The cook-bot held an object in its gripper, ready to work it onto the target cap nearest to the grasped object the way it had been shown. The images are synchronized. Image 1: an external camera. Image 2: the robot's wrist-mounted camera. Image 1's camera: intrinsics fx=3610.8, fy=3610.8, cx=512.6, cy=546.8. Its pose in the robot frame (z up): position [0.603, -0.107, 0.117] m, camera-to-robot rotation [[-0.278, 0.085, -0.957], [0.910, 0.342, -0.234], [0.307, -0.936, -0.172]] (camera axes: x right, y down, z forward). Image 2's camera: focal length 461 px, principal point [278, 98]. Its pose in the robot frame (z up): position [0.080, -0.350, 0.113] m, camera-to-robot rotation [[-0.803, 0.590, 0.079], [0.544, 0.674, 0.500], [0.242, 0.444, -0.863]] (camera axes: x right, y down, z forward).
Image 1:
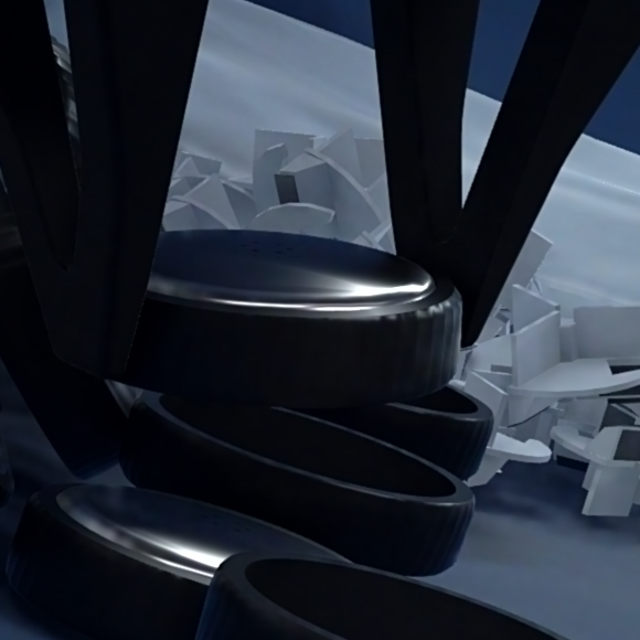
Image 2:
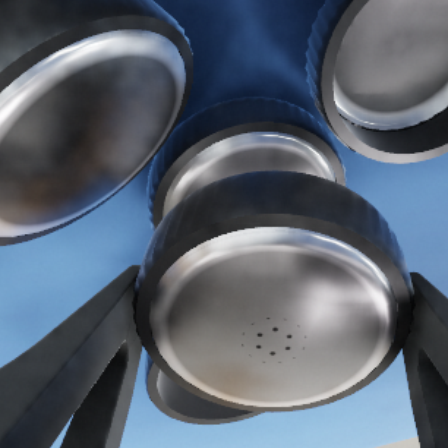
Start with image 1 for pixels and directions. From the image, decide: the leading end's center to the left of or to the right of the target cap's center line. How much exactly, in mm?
Left, 2.5 mm

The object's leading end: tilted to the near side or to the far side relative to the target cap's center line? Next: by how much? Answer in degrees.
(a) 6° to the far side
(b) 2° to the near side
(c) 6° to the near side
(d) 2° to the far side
a

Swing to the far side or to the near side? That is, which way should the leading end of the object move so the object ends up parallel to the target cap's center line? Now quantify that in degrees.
Near side, 6°
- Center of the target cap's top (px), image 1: [226, 522]

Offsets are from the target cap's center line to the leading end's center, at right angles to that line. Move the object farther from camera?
No

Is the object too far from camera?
Yes
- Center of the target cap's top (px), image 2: [256, 215]
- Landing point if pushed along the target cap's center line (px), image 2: [253, 207]

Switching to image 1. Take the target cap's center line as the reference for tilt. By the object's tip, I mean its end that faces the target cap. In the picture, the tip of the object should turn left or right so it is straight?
left

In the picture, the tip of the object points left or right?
right
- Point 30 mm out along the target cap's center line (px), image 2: [284, 307]
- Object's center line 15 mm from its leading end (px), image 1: [266, 256]
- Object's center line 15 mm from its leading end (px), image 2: [274, 335]
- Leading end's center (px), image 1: [259, 358]
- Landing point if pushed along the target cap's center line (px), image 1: [210, 515]
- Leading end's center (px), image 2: [274, 276]
